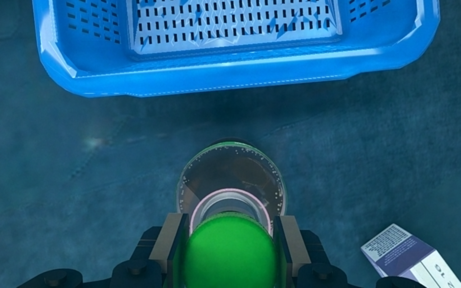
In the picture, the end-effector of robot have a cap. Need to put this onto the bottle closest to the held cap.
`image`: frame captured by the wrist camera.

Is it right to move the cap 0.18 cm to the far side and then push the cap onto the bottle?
No. That move goes the wrong way. Swing the cap's back end 9° to the far side, pivoting on its leading end. Move the cap 0.18 cm to the near side. Then push it straight on.
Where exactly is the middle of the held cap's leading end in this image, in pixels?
(230, 257)
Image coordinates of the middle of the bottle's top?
(230, 239)
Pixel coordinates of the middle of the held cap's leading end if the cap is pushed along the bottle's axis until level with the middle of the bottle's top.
(230, 244)
